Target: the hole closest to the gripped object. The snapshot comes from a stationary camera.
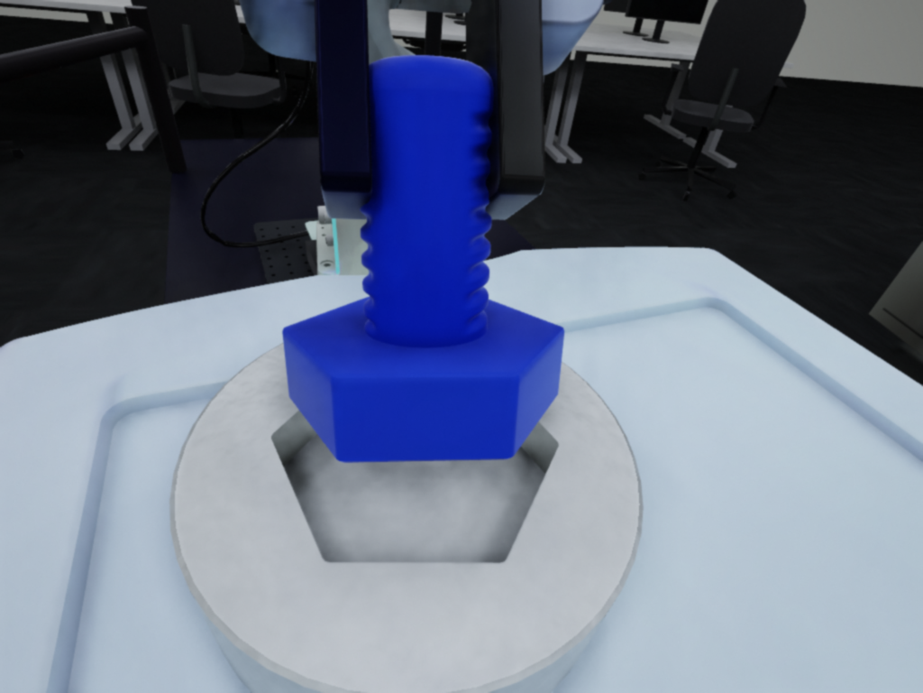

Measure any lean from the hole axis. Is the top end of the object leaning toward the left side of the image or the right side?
Left side
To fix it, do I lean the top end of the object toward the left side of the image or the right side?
Right side
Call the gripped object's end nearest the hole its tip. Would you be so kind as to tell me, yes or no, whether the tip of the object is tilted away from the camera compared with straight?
No
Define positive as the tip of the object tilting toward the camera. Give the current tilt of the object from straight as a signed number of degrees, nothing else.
18
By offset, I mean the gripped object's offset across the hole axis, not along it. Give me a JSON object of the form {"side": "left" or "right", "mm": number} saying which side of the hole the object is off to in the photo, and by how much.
{"side": "right", "mm": 0.8}
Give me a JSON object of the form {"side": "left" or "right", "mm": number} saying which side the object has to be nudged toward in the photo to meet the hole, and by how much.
{"side": "left", "mm": 0.8}
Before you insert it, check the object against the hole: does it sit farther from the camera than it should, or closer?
Farther
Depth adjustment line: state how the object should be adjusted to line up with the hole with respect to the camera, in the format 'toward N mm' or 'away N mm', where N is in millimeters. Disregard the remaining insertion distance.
toward 2.9 mm
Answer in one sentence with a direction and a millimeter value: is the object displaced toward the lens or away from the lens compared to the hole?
It is displaced 2.9 mm away from the lens.
